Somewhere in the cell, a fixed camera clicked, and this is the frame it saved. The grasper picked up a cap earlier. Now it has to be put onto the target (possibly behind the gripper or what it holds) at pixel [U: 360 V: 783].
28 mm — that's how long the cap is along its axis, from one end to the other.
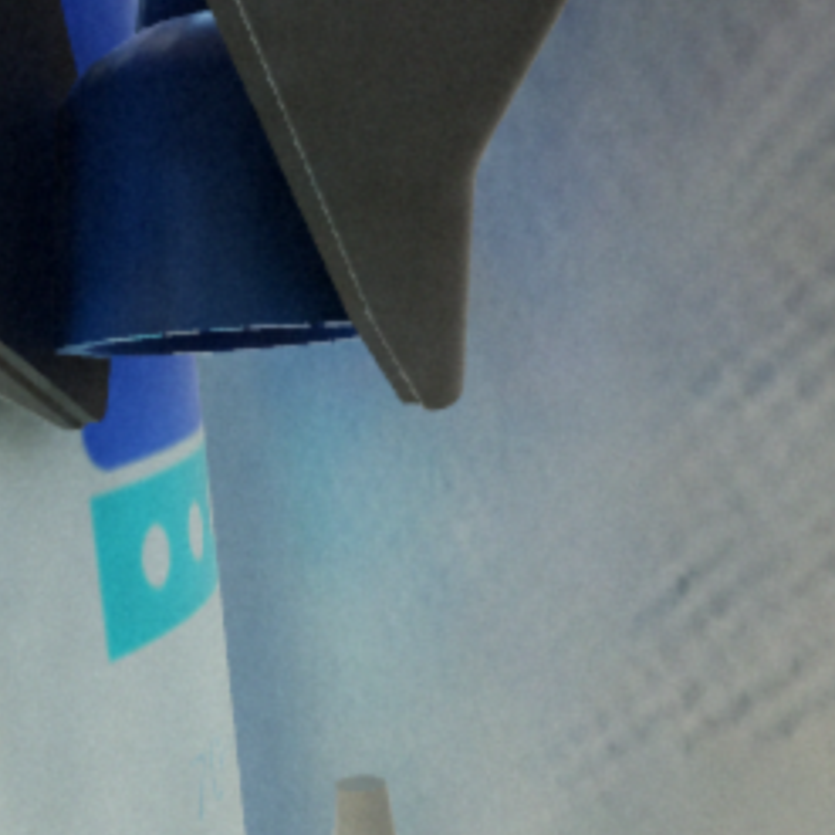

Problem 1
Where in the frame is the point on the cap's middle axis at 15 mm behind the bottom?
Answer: (219, 69)

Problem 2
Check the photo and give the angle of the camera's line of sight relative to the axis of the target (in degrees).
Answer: 71°

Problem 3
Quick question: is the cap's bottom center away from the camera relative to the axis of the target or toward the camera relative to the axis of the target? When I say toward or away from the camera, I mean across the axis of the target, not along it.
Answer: away

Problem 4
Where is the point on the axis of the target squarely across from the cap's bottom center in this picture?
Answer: (322, 330)

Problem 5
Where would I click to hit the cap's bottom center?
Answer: (228, 341)

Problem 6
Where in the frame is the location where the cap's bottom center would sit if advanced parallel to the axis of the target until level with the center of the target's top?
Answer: (271, 782)

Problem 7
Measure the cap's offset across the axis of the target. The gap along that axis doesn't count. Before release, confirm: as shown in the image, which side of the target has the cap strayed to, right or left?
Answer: Left

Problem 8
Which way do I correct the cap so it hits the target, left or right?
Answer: right

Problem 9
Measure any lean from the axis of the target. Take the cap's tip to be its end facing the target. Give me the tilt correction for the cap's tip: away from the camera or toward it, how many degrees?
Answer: Away from the camera, 7°

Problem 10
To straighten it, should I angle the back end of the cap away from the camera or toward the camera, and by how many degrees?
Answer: Toward the camera, 7 degrees

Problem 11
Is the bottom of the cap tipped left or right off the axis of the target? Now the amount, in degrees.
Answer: left, 3°

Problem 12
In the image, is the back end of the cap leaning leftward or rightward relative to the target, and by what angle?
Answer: Rightward, 3°

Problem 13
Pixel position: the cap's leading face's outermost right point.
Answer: (412, 328)

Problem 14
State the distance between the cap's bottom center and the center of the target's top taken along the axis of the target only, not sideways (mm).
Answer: 26.7 mm
